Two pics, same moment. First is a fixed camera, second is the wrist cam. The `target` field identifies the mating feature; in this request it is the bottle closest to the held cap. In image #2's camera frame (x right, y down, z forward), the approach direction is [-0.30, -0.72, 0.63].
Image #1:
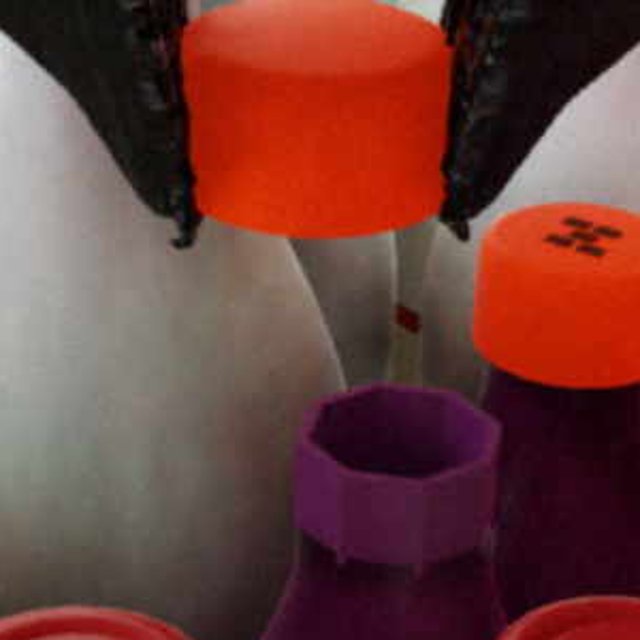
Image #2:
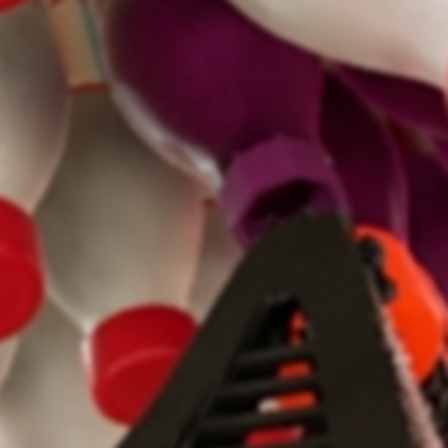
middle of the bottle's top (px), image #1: (399, 430)
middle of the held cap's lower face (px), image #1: (317, 180)
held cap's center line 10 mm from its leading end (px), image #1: (316, 89)
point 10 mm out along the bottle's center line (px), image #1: (402, 354)
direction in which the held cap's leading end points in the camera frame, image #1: [-0.05, 0.79, 0.61]
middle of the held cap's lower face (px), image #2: (328, 297)
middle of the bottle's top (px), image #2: (292, 220)
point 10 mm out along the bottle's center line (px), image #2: (308, 254)
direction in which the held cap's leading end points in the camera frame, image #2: [-0.29, -0.72, 0.64]
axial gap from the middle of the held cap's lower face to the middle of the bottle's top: 29.8 mm
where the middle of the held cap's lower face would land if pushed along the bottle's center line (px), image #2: (275, 187)
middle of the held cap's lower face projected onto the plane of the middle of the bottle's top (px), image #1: (315, 422)

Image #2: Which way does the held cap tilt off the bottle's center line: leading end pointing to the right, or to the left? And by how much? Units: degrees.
0 degrees

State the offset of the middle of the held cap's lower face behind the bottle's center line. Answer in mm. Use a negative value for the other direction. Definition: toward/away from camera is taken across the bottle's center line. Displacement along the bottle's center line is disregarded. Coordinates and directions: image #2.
-10.0
